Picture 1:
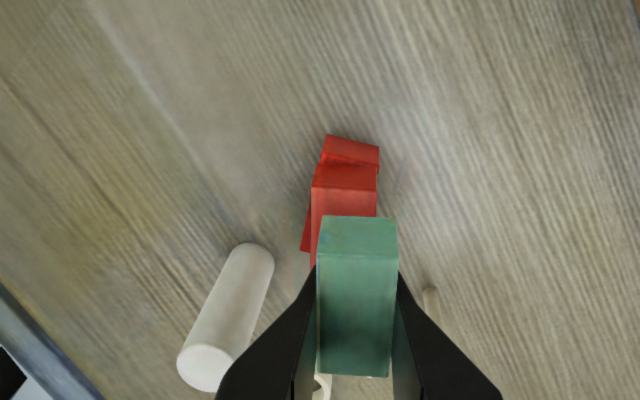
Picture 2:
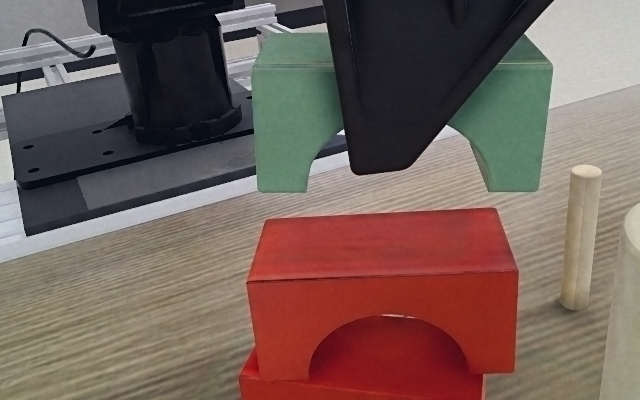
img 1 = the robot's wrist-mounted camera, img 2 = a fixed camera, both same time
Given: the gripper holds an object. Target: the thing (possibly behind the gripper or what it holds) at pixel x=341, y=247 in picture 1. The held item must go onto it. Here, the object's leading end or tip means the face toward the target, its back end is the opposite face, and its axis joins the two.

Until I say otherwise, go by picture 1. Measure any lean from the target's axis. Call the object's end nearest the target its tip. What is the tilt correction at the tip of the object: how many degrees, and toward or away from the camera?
3° away from the camera
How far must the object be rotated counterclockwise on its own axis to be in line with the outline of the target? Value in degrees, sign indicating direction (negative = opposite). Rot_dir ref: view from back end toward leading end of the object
0
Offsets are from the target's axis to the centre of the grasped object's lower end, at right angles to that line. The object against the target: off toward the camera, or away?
away
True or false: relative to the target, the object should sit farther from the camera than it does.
False
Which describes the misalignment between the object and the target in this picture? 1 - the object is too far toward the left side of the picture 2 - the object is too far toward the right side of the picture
2
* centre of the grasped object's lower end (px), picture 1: (356, 275)
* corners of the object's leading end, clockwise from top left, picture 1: (322, 214), (396, 217), (386, 330), (322, 326)
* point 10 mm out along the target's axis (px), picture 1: (340, 259)
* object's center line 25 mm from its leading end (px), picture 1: (355, 315)
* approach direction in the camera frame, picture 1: [0.10, -0.42, 0.90]
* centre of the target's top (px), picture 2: (378, 241)
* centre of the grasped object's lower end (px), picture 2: (393, 166)
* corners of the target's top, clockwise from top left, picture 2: (262, 217), (496, 205), (521, 270), (244, 282)
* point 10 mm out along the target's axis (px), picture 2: (376, 204)
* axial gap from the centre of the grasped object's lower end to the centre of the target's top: 16.0 mm
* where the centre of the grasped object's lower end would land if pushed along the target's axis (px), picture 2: (396, 225)
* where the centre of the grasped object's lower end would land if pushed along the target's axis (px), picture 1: (357, 256)
